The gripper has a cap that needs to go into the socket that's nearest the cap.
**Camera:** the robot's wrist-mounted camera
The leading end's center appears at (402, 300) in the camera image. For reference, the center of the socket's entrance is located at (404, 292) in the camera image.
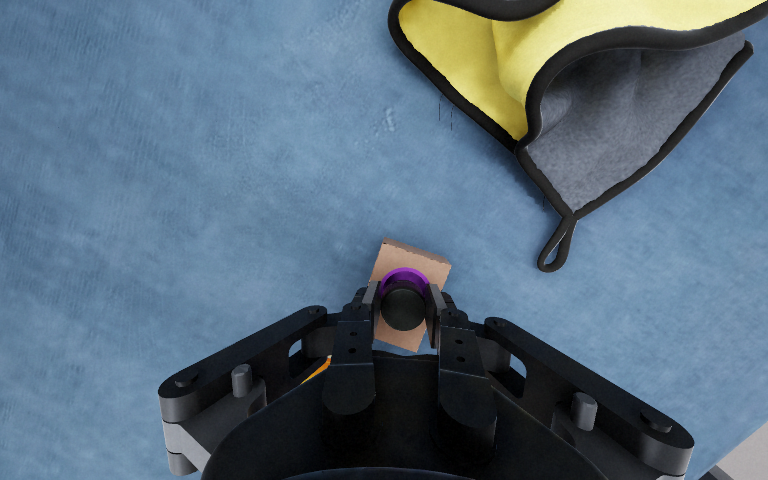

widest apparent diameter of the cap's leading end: 42 px
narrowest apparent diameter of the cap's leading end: 40 px
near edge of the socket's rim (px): (403, 271)
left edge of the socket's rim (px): (382, 293)
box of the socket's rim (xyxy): [382, 271, 427, 313]
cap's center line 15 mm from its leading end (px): (403, 308)
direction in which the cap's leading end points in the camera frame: [0.05, -0.11, 0.99]
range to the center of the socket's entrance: 16.9 cm
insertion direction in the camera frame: [0.06, -0.17, 0.98]
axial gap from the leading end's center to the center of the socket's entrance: 2 mm
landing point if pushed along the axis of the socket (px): (402, 298)
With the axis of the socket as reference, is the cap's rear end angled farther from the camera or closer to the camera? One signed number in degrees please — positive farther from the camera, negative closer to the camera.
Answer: -3
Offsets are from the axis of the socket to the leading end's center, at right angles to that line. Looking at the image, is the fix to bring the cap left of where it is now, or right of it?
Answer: The fix is to bring it right.
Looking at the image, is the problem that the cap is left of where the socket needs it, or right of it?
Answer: It's left of it.
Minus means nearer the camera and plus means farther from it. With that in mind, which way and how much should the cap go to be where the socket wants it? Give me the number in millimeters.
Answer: -4 mm
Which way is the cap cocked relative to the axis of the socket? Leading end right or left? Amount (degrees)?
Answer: left, 1 degree
